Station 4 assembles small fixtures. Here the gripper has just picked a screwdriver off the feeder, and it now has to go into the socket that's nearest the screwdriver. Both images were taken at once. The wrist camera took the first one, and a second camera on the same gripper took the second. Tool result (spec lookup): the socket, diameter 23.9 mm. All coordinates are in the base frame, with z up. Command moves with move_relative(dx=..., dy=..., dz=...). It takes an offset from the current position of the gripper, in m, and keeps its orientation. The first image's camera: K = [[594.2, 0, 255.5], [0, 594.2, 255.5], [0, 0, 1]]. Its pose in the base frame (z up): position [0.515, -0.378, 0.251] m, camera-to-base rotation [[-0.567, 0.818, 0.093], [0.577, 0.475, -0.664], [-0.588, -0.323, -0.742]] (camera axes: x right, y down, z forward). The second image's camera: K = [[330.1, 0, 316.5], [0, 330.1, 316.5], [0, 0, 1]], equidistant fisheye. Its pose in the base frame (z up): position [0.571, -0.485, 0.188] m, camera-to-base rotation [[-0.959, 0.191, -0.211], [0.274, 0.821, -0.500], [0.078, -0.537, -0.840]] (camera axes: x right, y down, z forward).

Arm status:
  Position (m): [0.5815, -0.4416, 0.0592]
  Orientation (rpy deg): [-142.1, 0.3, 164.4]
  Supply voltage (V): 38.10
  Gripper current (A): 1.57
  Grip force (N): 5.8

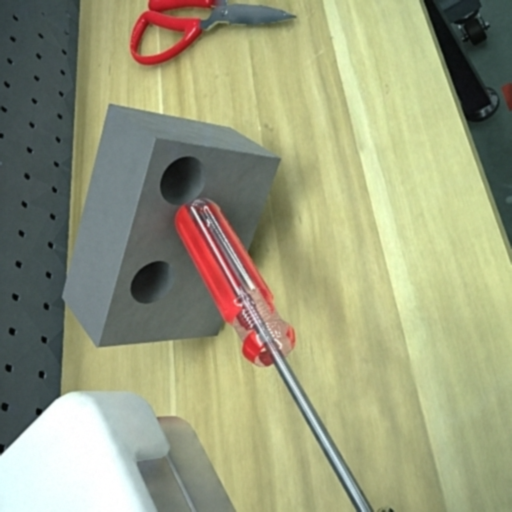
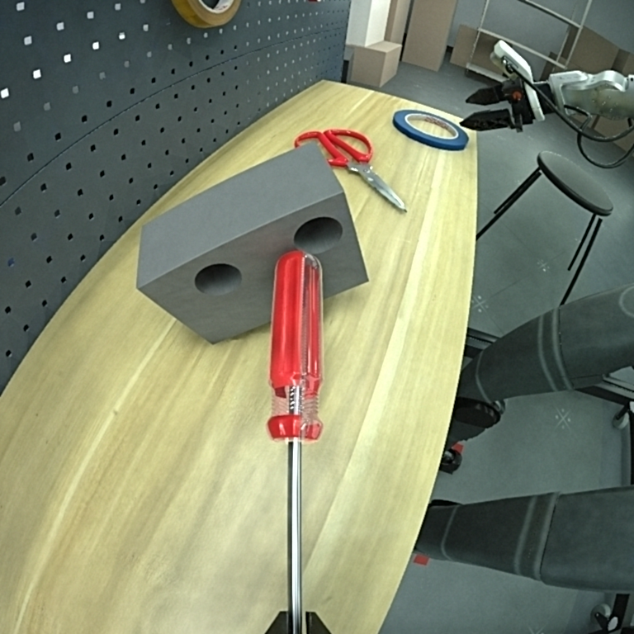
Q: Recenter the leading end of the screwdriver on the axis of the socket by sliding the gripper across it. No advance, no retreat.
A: move_relative(dx=-0.0094, dy=0.0000, dz=0.0135)
